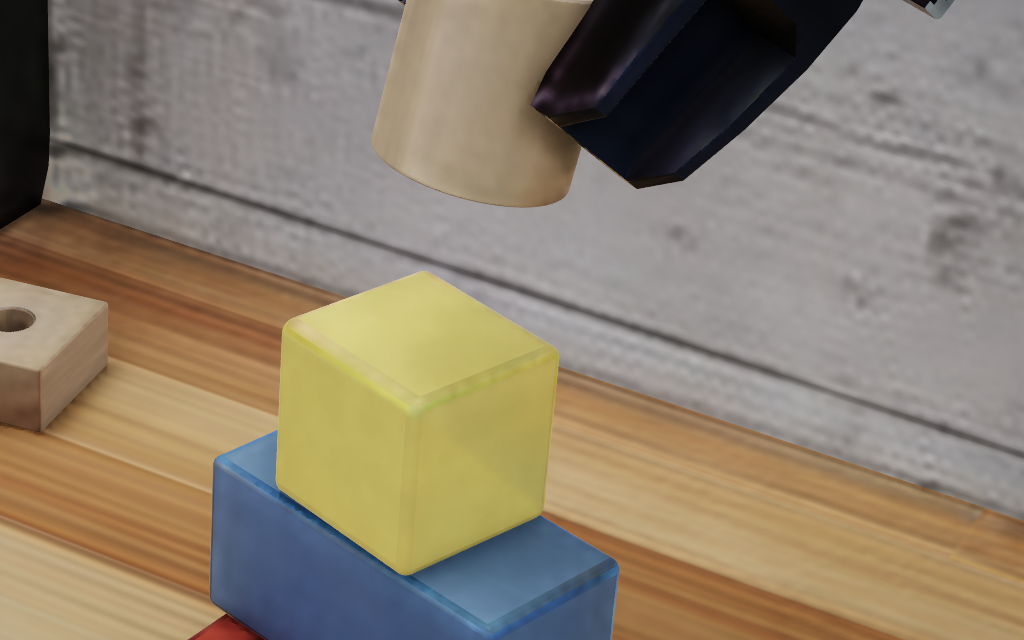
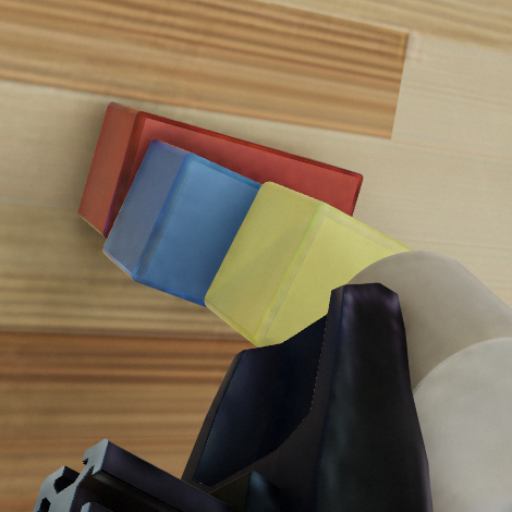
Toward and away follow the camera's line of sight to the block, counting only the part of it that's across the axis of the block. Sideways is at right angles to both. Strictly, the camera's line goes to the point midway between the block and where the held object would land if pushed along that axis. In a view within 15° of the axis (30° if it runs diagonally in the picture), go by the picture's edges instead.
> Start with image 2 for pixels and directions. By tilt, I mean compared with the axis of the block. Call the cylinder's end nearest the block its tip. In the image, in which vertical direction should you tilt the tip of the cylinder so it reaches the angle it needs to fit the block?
Down
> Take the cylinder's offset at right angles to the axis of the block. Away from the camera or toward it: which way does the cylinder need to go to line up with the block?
away
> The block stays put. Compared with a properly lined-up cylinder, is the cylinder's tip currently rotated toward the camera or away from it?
The tip is rotated 2° away from the camera.
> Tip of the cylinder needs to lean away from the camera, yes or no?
No
